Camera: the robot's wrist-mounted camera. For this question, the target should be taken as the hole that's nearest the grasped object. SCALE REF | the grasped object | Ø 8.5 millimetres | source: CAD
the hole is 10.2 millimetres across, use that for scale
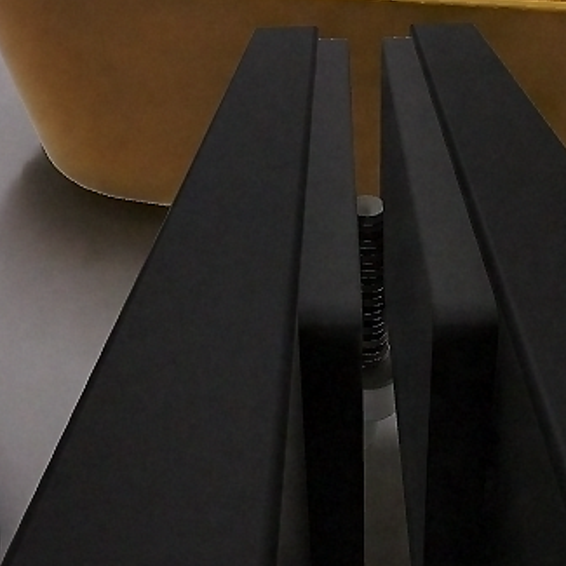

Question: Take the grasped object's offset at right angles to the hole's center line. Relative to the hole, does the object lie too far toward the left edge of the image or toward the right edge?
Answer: It lies too far toward the right edge.
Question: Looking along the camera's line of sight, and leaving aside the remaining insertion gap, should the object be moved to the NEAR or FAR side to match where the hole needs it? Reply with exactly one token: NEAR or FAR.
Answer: FAR
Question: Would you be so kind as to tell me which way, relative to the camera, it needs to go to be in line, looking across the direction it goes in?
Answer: Away from the camera
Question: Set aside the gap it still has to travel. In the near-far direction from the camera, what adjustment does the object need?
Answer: Move it farther from the camera.
